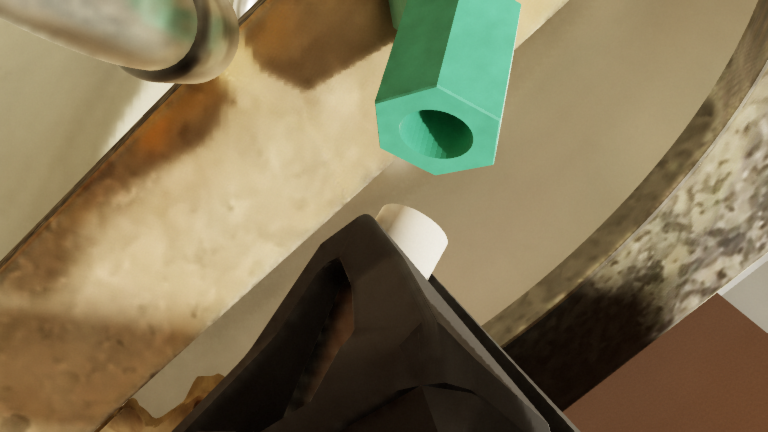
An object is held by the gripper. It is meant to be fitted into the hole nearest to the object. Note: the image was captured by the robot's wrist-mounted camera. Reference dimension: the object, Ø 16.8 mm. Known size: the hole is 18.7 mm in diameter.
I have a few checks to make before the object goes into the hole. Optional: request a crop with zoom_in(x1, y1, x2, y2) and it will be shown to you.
zoom_in(180, 42, 570, 432)
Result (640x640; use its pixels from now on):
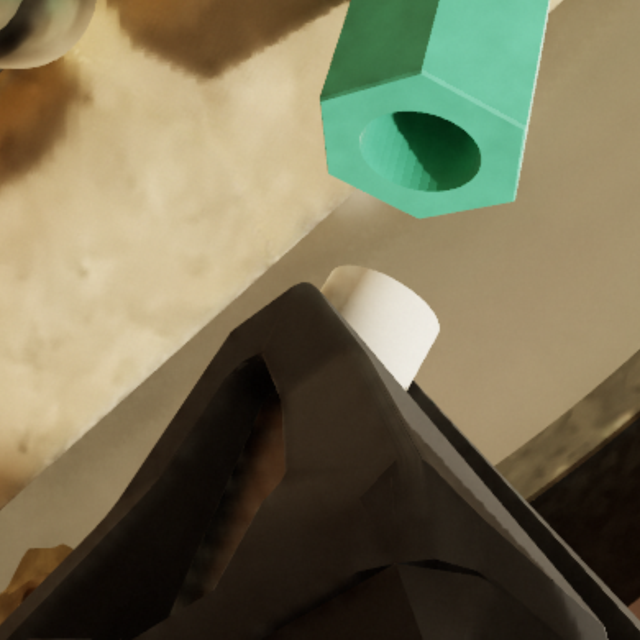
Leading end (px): (384, 303)
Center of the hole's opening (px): (419, 153)
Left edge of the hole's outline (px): (359, 139)
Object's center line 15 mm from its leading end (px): (331, 393)
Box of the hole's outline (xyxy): [359, 111, 480, 191]
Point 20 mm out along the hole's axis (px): (393, 262)
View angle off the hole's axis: 52 degrees
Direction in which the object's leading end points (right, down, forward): [0.48, -0.78, 0.40]
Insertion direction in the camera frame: [0.23, -0.84, 0.50]
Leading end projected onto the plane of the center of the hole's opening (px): (421, 152)
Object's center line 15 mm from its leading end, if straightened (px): (360, 401)
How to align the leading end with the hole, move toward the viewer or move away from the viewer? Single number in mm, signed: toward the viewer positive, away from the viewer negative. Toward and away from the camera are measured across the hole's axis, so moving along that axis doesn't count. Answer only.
0
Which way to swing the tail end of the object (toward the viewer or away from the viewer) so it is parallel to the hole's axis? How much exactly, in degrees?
5 degrees toward
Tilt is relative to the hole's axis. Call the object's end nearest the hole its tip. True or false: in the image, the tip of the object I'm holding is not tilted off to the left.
True
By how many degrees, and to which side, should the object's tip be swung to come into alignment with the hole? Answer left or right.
15 degrees, left
